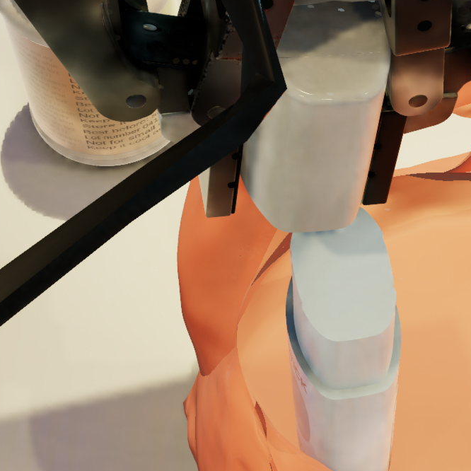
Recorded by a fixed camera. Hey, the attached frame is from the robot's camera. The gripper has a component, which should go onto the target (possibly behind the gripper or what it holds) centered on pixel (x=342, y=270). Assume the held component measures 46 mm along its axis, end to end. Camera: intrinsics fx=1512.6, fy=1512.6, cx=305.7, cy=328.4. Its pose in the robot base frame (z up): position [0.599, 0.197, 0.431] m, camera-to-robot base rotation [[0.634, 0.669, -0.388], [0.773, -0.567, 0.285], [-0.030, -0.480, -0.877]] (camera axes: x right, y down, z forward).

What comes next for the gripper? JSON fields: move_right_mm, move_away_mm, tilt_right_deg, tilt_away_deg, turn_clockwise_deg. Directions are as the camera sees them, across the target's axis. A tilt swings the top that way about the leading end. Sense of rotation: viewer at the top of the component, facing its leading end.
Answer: {"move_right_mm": 9.5, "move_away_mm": -12.4, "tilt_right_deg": -7, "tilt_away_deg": -5, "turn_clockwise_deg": 0}
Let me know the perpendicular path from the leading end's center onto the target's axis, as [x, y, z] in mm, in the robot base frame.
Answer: [15.6, -0.2, 0.0]
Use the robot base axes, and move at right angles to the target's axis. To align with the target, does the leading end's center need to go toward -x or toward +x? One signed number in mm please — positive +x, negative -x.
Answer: 15.6
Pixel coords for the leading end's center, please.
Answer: (299, 156)
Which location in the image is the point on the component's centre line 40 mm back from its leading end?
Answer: (316, 35)
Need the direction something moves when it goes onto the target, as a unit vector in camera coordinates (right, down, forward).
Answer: [0.03, 0.48, 0.88]
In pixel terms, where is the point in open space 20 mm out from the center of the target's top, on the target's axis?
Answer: (341, 227)
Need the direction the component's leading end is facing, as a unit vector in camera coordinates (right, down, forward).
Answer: [-0.10, 0.55, 0.83]
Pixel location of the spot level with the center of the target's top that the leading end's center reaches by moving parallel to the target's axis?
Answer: (303, 230)
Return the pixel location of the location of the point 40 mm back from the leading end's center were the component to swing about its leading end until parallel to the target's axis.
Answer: (292, 47)
